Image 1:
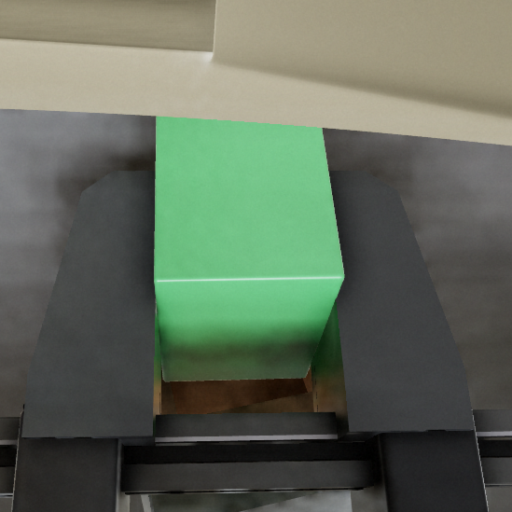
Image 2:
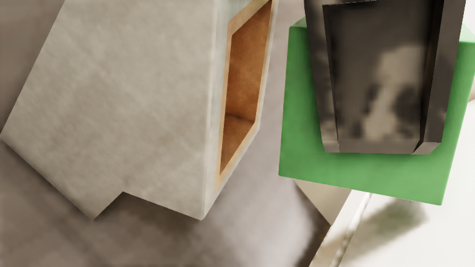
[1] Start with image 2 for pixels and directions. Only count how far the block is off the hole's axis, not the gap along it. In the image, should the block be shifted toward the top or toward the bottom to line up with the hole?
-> Toward the bottom
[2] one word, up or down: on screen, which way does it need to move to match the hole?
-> down
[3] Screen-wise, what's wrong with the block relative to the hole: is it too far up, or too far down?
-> It's too far up on the screen.
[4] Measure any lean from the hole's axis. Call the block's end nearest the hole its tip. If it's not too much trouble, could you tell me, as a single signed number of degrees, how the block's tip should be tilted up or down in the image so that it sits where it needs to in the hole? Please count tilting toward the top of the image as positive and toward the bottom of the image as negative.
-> +8°
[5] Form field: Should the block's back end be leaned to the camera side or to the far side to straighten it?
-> The back end should be leaned 2° to the far side.
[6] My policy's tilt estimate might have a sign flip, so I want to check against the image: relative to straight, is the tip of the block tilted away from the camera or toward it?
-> The tip is tilted away from the camera.
